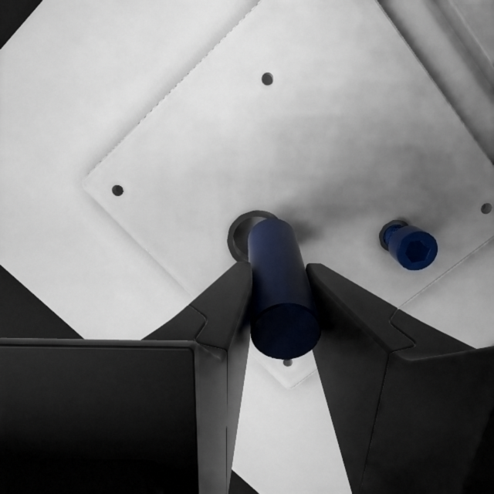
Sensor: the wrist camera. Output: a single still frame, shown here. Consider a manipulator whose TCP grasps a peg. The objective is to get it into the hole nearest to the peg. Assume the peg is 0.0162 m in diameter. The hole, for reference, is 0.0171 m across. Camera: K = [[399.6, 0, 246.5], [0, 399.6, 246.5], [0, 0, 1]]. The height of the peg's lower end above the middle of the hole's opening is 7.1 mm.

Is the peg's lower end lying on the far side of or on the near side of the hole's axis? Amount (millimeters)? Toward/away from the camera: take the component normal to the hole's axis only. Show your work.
Leading end at [272, 240], hole at [256, 240]
Gap along the axis ≈ 7.1 mm
Pushed straight in, it lands at [270, 234]
Its miss has a component of 3.2 px to the near side
Scale that way ≈ 2.73 px/mm
Offset = 3.2 / 2.73 = 1.2 mm
Answer: 1.2 mm to the near side

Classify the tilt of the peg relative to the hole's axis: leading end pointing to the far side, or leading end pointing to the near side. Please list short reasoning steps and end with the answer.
Leading end at [272, 240]
30 mm back along its center line: [279, 288]
If it were straight, that would be at [279, 270]
The difference has a component of 18.7 px to the far side
At about 3.51 px/mm, that's 18.7 / 3.51 = 5.3 mm
Its tail end leans asin(5.3 / 30) = 10° that way, so its leading end points to the near side
Answer: near side

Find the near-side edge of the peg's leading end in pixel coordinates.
[268, 218]

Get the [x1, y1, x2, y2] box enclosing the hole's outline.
[232, 216, 280, 263]

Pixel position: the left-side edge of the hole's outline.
[232, 244]

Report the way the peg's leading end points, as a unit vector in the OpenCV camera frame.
[-0.01, -0.45, 0.89]

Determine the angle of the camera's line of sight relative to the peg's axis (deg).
26
